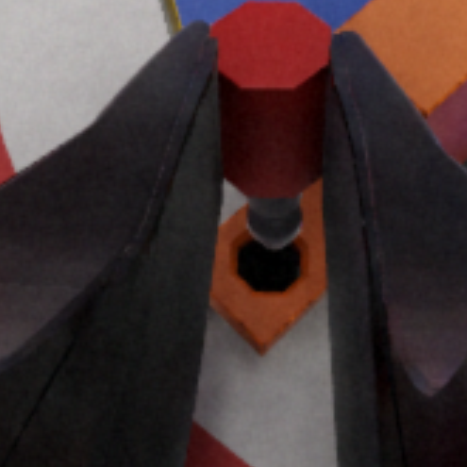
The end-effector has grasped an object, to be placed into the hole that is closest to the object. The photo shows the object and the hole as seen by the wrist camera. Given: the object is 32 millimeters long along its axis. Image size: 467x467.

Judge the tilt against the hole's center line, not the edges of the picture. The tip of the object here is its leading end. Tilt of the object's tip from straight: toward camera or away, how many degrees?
Toward, 11°
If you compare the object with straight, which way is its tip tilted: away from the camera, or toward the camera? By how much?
Toward the camera, 11 degrees
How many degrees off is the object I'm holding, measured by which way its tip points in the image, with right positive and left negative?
7°
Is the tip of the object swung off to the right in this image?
Yes.
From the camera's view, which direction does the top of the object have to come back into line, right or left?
Right
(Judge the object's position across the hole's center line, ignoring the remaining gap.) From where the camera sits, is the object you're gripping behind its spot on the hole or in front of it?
In front
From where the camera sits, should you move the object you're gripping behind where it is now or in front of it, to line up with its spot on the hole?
Behind
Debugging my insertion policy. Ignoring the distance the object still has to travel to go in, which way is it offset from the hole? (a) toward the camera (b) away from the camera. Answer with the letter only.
a
